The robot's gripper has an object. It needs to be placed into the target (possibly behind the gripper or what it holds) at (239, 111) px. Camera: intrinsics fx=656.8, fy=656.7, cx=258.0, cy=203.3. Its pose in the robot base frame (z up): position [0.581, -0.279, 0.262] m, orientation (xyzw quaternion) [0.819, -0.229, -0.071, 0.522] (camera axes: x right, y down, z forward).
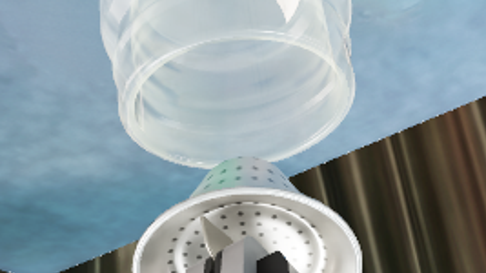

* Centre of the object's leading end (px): [245, 190]
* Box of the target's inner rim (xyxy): [133, 41, 342, 164]
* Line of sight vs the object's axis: 40°
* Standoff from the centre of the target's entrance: 17.2 mm
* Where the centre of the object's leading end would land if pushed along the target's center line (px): [237, 129]
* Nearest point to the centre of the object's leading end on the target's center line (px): [247, 174]
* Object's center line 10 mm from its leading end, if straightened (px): [250, 229]
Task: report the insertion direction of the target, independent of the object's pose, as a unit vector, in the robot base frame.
[0.00, 0.00, -1.00]
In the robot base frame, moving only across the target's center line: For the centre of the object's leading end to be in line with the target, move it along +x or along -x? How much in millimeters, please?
+x, 4.0 mm
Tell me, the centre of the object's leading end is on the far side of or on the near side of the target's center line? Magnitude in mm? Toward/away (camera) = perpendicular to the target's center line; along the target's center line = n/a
Far side, 7.4 mm
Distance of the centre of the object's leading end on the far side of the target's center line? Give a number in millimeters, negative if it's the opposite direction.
7.4
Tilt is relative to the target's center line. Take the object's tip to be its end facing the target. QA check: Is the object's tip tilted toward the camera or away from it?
The tip is tilted 22° away from the camera.
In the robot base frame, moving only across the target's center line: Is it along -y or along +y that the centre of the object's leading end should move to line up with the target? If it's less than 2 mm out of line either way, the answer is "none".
+y
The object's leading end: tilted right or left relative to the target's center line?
Right
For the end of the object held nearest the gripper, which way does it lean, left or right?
left
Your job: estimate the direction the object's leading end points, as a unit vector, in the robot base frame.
[-0.10, -0.37, -0.92]
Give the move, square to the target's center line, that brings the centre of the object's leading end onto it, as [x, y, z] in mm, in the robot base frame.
[4.0, 6.3, 0.0]
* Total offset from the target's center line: 7.4 mm
